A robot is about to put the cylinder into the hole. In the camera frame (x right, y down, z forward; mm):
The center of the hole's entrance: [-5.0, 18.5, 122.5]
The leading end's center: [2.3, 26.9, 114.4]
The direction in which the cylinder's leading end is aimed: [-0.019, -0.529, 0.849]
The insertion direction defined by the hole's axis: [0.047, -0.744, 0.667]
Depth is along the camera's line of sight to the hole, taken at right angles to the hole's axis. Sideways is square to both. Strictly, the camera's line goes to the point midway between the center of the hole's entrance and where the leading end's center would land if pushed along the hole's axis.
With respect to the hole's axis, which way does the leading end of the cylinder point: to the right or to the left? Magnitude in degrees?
left, 3°
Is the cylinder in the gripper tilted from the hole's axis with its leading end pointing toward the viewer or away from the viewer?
away
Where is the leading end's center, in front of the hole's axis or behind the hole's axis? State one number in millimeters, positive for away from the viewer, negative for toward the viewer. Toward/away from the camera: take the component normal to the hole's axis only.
-0.6
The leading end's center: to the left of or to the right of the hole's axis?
right
